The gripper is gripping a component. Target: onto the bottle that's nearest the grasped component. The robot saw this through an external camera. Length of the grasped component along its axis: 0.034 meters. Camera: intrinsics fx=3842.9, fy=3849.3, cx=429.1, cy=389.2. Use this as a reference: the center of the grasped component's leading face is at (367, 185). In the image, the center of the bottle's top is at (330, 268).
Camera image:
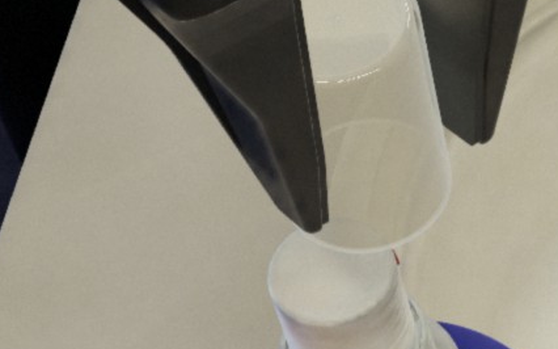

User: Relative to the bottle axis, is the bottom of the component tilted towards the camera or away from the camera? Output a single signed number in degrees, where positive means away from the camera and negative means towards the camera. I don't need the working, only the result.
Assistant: -1
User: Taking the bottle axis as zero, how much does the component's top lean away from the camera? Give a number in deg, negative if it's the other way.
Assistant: 1
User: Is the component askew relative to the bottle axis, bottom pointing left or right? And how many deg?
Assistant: Left, 3°
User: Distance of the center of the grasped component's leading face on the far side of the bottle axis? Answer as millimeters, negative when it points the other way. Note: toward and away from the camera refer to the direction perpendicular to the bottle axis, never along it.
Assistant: 1.7
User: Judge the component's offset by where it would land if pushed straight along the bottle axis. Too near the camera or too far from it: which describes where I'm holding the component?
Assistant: Too far from it.
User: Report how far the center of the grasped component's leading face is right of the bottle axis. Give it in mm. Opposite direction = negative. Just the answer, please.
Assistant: 8.0
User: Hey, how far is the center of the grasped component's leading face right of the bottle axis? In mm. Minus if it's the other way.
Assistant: 8.0
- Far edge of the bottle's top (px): (314, 217)
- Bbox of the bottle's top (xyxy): [266, 214, 394, 322]
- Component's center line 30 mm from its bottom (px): (336, 38)
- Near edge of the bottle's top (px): (346, 319)
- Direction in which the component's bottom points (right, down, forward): [0.12, 0.57, 0.82]
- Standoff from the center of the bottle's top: 12.6 mm
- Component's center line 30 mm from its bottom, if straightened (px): (324, 46)
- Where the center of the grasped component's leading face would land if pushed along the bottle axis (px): (384, 240)
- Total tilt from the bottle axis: 4°
